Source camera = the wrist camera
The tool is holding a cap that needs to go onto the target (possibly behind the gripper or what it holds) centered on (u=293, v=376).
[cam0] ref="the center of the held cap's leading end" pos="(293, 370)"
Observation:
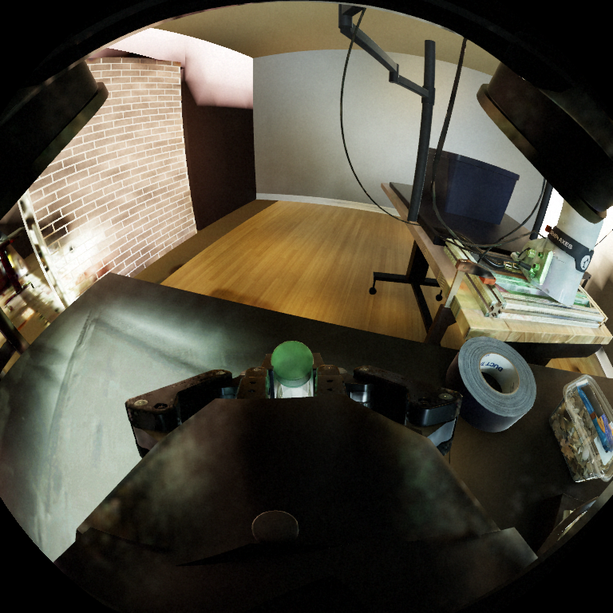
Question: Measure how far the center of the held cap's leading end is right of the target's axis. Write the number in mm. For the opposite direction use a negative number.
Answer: -0.1
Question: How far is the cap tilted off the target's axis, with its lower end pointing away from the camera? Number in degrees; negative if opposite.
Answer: 20
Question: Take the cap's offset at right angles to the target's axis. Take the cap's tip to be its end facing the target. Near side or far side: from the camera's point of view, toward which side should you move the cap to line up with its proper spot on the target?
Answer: Near side
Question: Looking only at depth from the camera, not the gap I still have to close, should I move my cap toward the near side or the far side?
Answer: Toward the near side.
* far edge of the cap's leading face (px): (292, 353)
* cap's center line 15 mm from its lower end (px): (292, 363)
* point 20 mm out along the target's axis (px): (292, 358)
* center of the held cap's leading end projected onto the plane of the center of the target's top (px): (293, 375)
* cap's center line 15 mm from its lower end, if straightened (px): (292, 356)
